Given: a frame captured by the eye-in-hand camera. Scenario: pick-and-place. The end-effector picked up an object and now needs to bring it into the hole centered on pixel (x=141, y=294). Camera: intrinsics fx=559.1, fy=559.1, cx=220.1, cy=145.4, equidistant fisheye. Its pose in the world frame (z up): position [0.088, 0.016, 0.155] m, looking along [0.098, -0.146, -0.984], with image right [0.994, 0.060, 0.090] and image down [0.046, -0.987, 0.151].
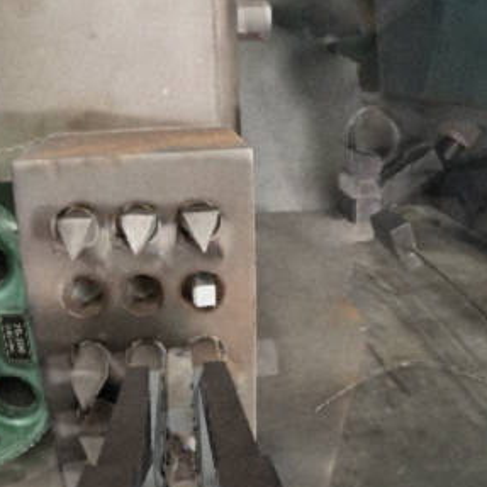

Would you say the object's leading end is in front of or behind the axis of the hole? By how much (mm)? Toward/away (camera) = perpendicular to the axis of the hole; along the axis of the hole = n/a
4 mm behind

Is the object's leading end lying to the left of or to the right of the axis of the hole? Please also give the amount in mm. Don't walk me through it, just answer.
10 mm right

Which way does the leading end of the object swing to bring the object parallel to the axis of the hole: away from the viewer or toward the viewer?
Toward

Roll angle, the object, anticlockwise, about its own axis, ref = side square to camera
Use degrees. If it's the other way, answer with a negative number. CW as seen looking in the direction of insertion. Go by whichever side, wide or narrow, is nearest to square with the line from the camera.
4

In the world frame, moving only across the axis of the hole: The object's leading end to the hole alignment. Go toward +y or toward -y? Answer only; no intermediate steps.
+y

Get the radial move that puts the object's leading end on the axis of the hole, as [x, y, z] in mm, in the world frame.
[-9.7, 3.6, 0.0]

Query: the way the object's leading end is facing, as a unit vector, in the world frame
[0.02, -0.08, -1.00]

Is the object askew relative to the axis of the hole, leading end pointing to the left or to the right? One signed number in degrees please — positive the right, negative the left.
1

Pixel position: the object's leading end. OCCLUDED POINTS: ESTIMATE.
[178, 358]

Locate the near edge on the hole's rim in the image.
[142, 274]

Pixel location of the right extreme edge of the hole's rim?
[163, 295]

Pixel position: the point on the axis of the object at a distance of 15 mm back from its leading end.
[179, 389]

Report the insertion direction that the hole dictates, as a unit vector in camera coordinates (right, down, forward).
[-0.09, -0.15, 0.98]

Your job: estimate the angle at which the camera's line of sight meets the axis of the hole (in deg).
24

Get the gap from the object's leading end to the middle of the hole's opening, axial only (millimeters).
29

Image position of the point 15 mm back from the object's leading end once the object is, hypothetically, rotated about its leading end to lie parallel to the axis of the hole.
[180, 393]

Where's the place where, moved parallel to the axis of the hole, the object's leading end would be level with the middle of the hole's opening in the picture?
[176, 307]
